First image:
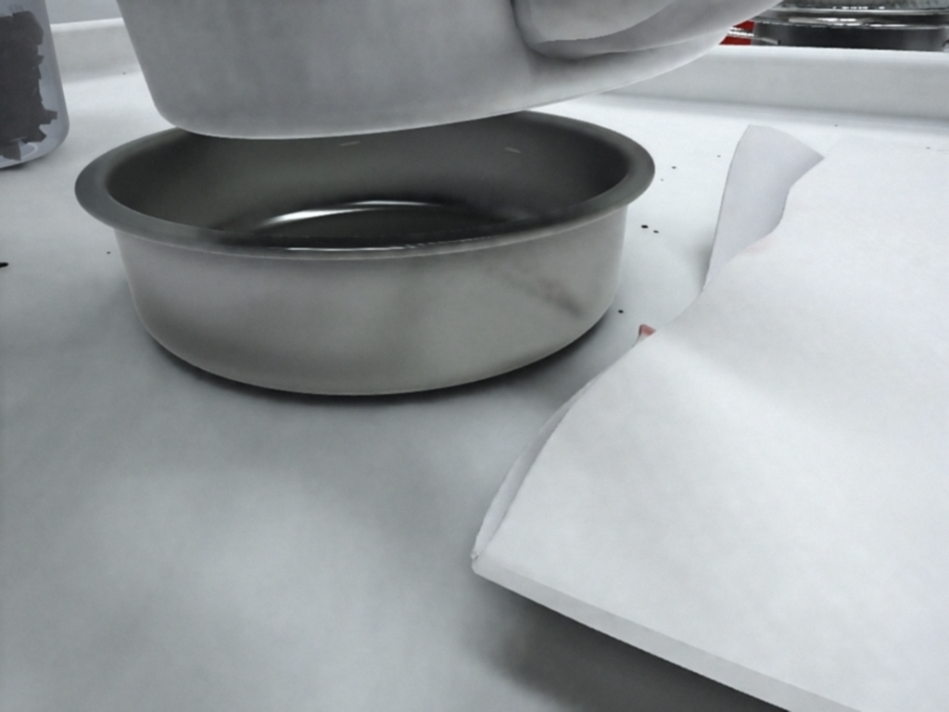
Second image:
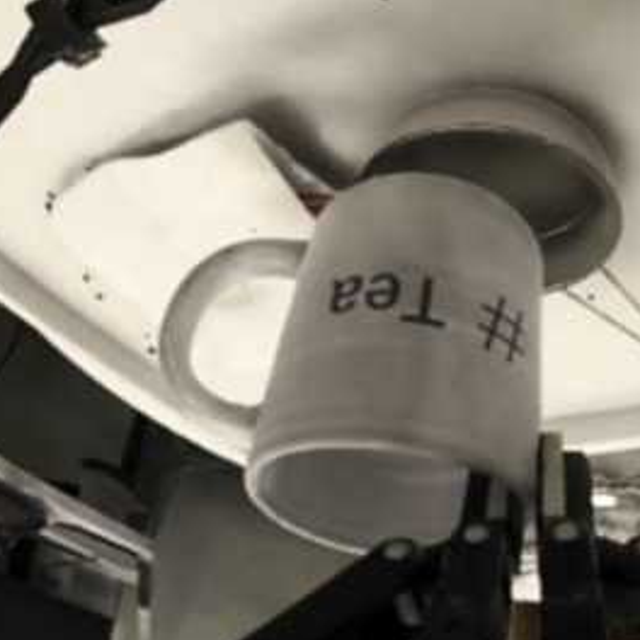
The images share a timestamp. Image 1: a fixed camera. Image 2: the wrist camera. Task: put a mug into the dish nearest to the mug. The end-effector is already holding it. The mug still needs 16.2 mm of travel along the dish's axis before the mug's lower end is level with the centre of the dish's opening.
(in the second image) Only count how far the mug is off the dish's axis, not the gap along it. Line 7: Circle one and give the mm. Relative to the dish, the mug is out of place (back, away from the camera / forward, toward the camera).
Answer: Back, away from the camera, 4.2 mm

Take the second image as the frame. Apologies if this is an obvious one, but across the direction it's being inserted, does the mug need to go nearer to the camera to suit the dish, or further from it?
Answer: nearer

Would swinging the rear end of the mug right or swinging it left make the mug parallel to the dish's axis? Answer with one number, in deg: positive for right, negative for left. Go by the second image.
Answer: -2

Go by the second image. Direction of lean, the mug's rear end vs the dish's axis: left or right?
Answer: right

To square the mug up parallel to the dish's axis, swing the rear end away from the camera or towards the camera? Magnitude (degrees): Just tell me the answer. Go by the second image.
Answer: 8 degrees away

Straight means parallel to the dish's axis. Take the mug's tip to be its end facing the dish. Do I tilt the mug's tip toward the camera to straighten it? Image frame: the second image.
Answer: Yes.
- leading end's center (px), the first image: (442, 62)
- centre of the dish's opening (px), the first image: (377, 149)
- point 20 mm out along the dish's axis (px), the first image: (368, 26)
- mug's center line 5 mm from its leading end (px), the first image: (437, 26)
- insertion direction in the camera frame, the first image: [0.00, 0.87, 0.50]
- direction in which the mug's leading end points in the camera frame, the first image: [0.13, 0.84, 0.53]
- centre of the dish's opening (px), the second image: (485, 225)
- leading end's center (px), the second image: (425, 260)
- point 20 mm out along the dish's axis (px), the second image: (480, 270)
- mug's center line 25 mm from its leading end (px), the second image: (417, 315)
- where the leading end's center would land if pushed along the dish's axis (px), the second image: (432, 224)
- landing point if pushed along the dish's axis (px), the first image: (445, 171)

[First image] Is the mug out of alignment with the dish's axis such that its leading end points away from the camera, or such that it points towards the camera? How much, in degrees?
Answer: 1 degree away

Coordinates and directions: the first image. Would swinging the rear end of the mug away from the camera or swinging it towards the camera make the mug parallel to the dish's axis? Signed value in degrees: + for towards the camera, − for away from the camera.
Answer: -1
